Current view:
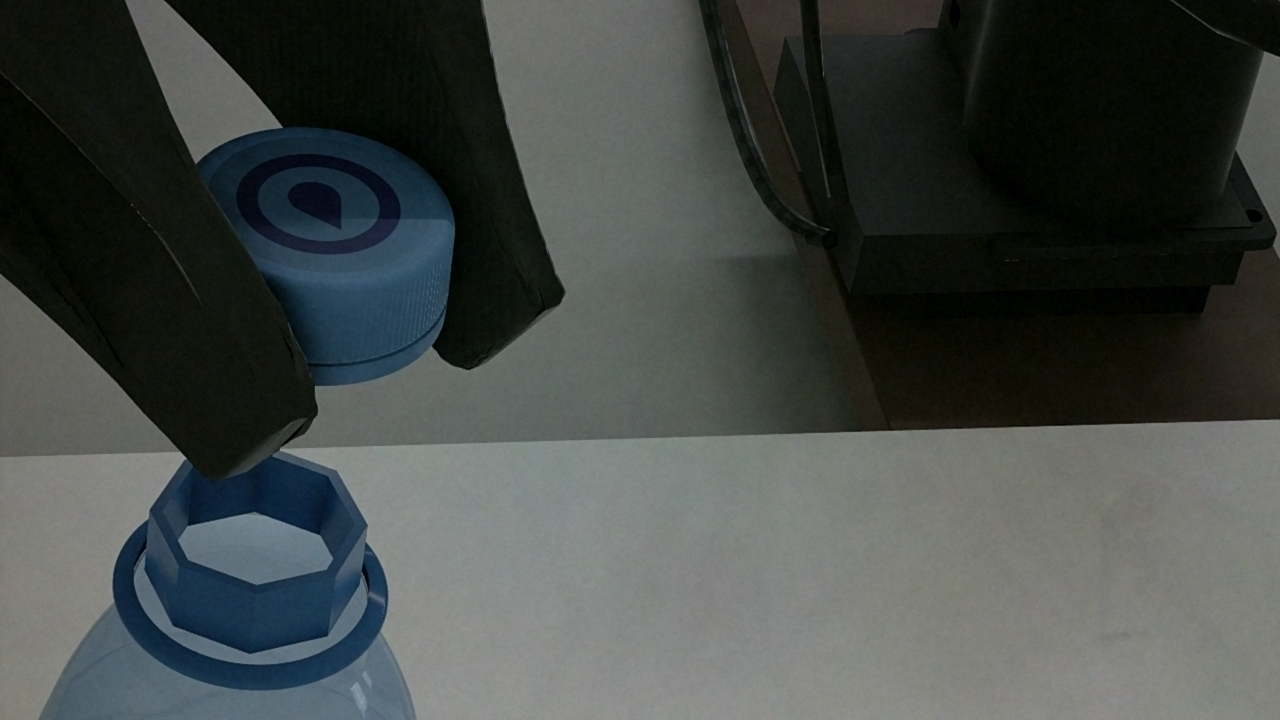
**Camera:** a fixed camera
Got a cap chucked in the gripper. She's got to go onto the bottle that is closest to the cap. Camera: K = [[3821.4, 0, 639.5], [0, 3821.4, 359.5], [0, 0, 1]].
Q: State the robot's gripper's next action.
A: Move the cap 2.5 mm left and 1.4 mm toward the camera. Then slide it straight on.

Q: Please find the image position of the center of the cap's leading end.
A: (306, 297)

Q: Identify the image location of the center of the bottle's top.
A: (258, 517)

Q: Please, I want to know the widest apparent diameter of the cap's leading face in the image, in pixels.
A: 279 px

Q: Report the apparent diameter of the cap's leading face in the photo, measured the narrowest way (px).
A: 172 px

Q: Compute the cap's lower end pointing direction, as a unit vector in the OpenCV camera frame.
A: [-0.16, 0.77, 0.62]

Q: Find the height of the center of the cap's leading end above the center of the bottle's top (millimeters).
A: 33.1 mm

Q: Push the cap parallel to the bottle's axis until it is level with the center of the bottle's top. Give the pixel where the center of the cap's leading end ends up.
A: (281, 511)

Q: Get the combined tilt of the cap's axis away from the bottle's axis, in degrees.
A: 1.9°
